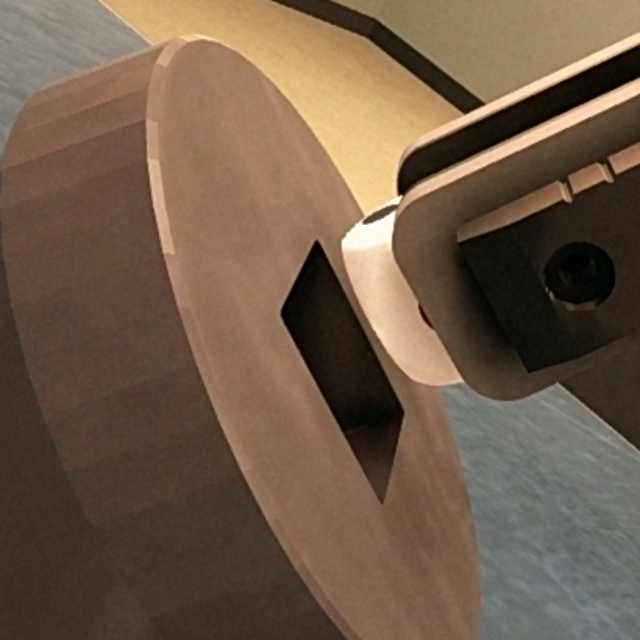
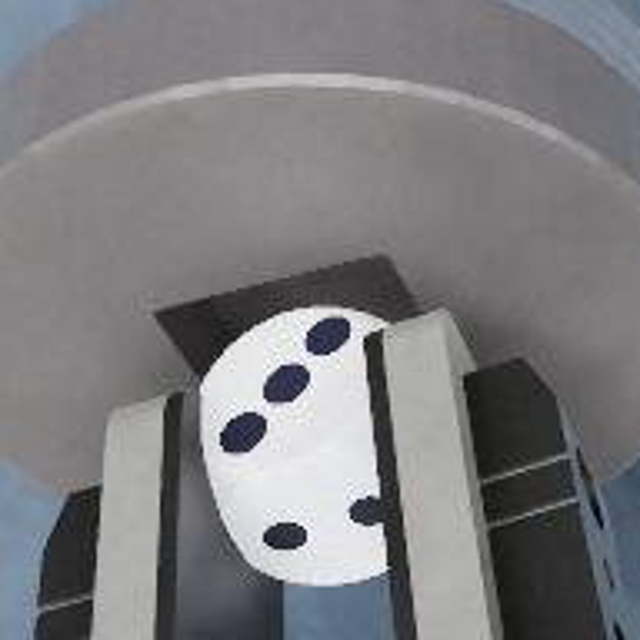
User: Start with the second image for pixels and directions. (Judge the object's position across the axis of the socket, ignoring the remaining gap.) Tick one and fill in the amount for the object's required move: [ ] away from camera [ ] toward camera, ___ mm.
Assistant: Away from camera, 4.5 mm

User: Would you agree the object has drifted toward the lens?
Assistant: Yes

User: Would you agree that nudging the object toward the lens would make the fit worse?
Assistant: Yes

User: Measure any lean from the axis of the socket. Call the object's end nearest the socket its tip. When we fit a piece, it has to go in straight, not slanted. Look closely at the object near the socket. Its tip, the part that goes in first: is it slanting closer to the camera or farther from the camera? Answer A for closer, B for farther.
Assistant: B

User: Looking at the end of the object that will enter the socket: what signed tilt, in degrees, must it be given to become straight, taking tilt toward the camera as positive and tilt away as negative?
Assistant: 6°

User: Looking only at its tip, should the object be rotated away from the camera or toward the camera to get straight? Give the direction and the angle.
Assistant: Toward the camera, 6°

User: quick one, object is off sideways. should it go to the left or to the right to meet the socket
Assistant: to the left

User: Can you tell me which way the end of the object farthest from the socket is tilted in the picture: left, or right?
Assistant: Right

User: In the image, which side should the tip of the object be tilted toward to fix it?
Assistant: Right

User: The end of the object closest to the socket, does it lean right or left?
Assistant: It leans left.
